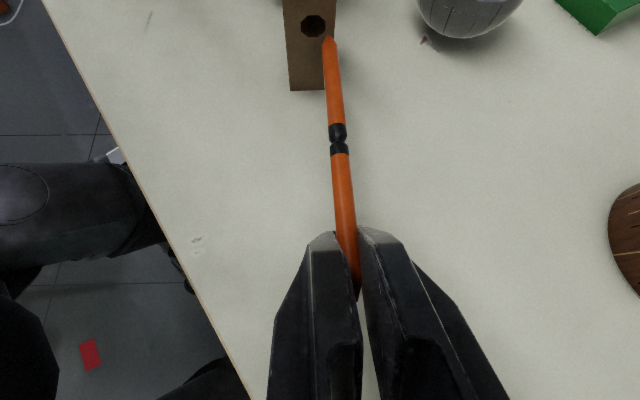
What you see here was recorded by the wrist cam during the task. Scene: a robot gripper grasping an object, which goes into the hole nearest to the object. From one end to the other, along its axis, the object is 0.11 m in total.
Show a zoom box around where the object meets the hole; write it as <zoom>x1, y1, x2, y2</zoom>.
<zoom>290, 0, 390, 100</zoom>
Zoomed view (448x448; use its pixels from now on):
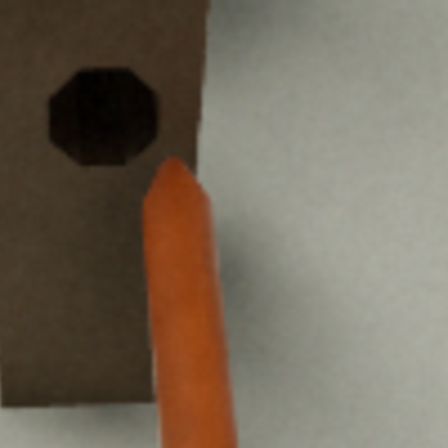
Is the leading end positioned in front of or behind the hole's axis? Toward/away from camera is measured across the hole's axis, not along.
Behind
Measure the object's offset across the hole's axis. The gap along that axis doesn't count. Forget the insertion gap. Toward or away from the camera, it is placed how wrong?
Too far away from the camera
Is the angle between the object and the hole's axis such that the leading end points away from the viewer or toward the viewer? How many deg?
Away, 4.0°
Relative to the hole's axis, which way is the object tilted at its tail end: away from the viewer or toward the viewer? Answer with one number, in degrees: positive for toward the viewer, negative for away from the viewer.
4.0
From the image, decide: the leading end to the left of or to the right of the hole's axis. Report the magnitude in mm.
Right, 6.1 mm
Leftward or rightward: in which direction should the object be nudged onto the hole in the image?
Leftward
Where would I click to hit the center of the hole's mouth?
[103, 119]
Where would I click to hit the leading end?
[172, 169]
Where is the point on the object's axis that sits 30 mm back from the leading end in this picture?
[194, 405]
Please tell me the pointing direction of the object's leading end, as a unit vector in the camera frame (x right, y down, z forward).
[-0.05, -0.90, 0.43]
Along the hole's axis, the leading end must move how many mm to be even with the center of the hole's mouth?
2.8 mm
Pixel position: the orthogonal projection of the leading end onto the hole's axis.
[105, 140]
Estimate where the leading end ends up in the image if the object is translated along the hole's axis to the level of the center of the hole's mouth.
[170, 148]
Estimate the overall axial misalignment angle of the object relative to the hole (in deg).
4.1°
